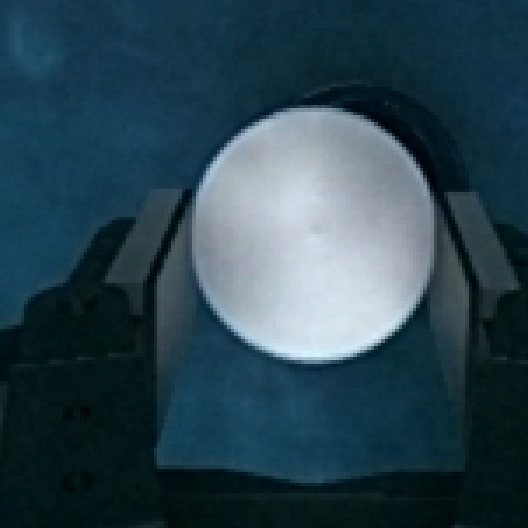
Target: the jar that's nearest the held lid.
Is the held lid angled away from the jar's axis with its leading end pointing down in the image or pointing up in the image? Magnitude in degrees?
Down, 1 degree
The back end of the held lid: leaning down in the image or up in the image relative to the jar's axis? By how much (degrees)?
Up, 1 degree
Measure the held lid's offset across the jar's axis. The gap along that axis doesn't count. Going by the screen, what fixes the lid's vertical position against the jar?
Bring it higher
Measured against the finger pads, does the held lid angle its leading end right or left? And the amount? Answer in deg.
0 degrees
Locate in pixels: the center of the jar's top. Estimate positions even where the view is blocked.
(361, 203)
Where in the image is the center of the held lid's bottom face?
(314, 223)
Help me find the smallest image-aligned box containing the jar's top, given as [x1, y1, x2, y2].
[260, 101, 462, 306]
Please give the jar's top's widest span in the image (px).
209 px
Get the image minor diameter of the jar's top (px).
202 px
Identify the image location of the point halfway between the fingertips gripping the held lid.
(313, 261)
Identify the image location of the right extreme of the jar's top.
(464, 203)
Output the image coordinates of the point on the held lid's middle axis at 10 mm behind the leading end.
(313, 232)
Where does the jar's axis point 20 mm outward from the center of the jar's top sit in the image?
(366, 220)
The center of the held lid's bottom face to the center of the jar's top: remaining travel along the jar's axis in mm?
Unclear from nearly end-on: about 0 to 8 mm. A look from the side would help.
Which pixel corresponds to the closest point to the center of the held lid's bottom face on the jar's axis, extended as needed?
(362, 205)
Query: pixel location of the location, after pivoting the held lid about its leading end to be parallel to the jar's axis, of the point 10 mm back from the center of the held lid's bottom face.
(313, 232)
